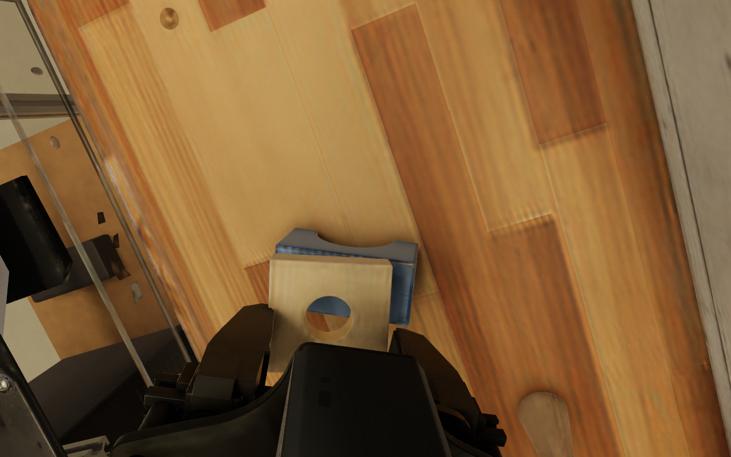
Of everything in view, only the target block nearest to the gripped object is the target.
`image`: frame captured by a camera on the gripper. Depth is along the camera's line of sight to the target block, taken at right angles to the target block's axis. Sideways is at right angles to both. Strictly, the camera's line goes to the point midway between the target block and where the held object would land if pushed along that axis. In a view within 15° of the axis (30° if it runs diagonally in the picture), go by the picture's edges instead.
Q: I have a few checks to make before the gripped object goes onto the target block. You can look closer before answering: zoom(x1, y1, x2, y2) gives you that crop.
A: zoom(240, 180, 490, 430)
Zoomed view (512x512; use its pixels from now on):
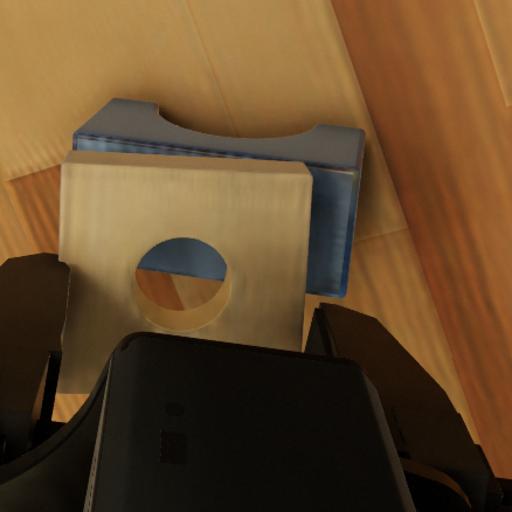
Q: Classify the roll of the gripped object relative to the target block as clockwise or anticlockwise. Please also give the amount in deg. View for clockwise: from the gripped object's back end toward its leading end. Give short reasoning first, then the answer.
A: Across its leading end, its midline runs from [62, 261] to [298, 267]
Matched to the target block, that would run from [63, 258] to [298, 269]
So it's rolled about 1° anticlockwise
Answer: 1° anticlockwise
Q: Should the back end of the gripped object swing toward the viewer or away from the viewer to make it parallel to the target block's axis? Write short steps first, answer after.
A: Leading end at [182, 264]
10 mm back along its center line: [183, 282]
If it were straight, that would be at [169, 288]
The difference has a component of 10.3 px toward the viewer
At about 5.04 px/mm, that's 10.3 / 5.04 = 2.0 mm
Its back end leans asin(2.0 / 10) = 12° that way, so its leading end points away from the viewer
Answer: away
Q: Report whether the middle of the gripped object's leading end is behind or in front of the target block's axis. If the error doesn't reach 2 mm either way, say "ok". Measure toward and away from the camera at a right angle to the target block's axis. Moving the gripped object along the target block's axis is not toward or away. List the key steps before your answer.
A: Leading end at [182, 264], target block at [208, 216]
Gap along the axis ≈ 22.8 mm
Pushed straight on, it lands at [207, 218]
Its miss has a component of 1.9 px away from the viewer
Scale that way ≈ 4.36 px/mm
Offset = 1.9 / 4.36 = 0.4 mm
Answer: ok
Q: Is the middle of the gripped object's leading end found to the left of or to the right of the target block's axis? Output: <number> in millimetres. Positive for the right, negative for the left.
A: -0.2
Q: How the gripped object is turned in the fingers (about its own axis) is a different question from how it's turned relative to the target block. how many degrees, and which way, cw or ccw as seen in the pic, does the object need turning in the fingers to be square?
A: 7° cw
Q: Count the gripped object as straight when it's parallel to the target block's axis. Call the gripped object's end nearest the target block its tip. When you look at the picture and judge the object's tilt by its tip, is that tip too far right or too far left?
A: The tip is too far left.
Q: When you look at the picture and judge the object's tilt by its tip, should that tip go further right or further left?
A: The tip should go further right.
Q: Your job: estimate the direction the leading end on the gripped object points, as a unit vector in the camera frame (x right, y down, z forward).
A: [-0.10, -0.16, 0.98]
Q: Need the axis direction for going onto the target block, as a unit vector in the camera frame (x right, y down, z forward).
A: [0.15, -0.26, 0.95]
